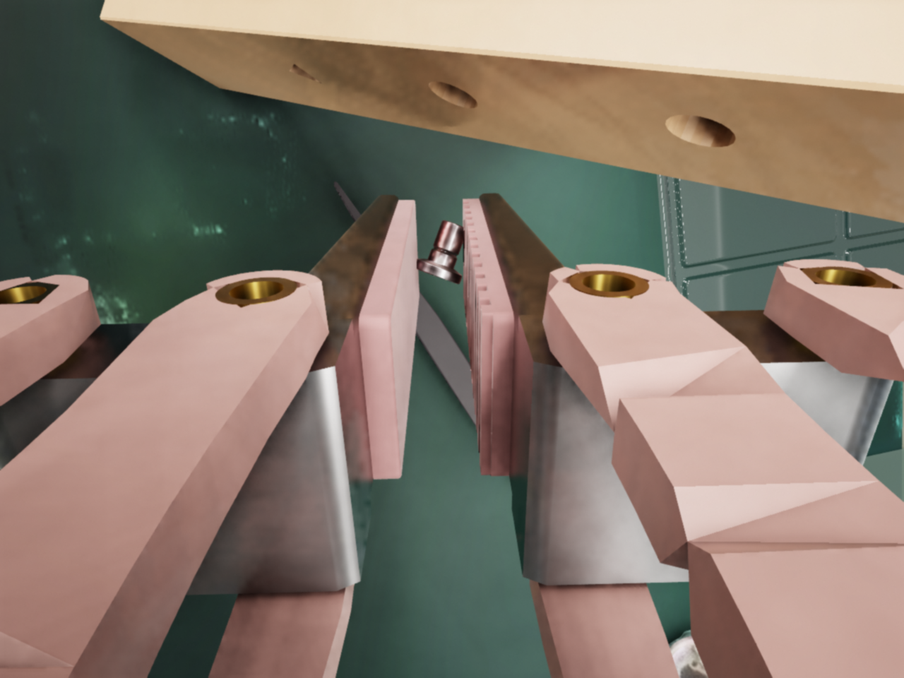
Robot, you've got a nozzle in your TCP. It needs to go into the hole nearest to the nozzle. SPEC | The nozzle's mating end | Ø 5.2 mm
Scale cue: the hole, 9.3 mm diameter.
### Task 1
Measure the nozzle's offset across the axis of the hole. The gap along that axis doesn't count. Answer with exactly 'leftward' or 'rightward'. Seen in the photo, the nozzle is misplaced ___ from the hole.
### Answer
rightward
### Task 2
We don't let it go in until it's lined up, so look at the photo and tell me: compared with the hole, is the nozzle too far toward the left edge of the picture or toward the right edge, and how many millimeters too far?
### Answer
Toward the right edge, 8.8 mm
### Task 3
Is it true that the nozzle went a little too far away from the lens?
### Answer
Yes
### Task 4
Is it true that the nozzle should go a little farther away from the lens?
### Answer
No
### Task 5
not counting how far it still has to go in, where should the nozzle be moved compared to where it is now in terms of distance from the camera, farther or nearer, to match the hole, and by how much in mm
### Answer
nearer, 2.5 mm
